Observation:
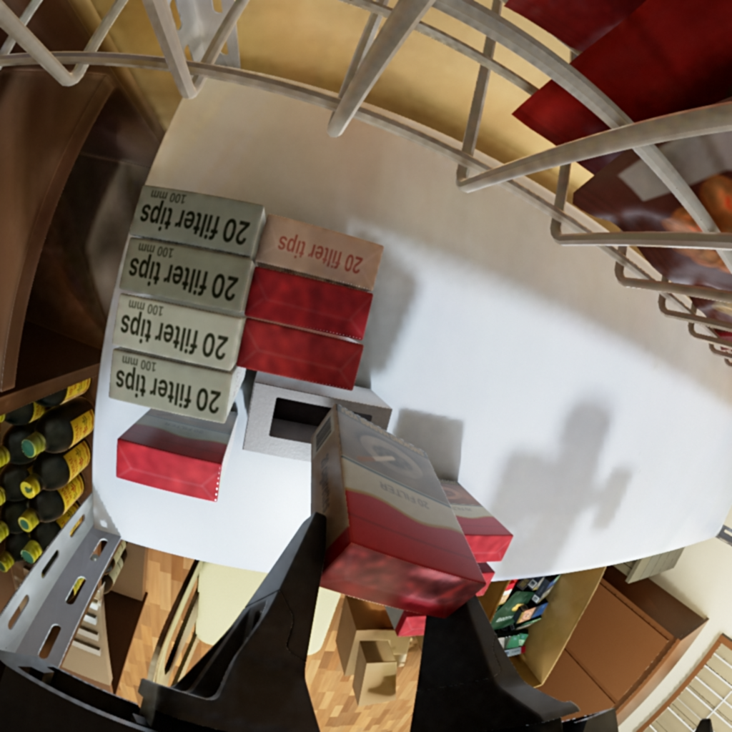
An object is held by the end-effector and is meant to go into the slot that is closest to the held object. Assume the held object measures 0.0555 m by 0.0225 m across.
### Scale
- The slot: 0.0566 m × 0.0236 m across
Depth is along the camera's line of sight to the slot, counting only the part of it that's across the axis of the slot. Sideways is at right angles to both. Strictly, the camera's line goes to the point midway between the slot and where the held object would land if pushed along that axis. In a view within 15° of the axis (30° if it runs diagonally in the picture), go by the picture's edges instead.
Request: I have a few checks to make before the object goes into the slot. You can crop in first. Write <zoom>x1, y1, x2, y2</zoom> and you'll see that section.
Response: <zoom>190, 240, 520, 570</zoom>
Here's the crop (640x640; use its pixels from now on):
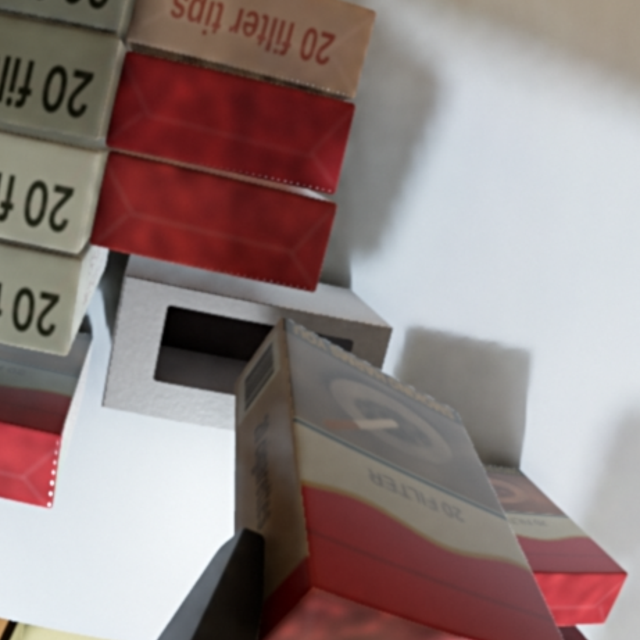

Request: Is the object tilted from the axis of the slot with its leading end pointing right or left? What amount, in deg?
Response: right, 10 degrees

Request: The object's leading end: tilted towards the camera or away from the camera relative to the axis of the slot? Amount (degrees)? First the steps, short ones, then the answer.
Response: Leading end at (349, 398)
50 mm back along its center line: (381, 528)
If it were straight, that would be at (412, 490)
The difference has a component of 22.8 px away from the camera
At about 4.06 px/mm, that's 22.8 / 4.06 = 5.6 mm
Its back end leans asin(5.6 / 50) = 6° that way, so its leading end points towards the camera
Final answer: towards, 6 degrees

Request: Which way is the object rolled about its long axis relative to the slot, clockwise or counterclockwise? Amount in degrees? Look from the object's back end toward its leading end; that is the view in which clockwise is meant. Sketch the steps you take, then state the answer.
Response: Across its leading end, its midline runs from (325, 429) to (374, 365)
Matched to the slot, that would run from (337, 433) to (362, 361)
So it's rolled about 18° clockwise
Final answer: clockwise, 18 degrees

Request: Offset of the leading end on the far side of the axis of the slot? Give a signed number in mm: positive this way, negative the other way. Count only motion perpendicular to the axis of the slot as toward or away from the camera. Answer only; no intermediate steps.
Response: +9.2

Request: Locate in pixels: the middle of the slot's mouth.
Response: (254, 361)

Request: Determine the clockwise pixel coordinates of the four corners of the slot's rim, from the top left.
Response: (167, 304), (354, 340), (335, 412), (152, 380)

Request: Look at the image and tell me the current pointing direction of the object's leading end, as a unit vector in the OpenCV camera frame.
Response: [-0.12, -0.34, 0.93]

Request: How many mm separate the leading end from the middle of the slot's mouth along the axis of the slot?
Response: 33.1 mm

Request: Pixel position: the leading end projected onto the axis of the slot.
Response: (270, 402)

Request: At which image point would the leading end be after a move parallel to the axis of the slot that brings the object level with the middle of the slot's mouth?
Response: (322, 358)

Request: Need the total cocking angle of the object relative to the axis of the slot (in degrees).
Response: 12 degrees
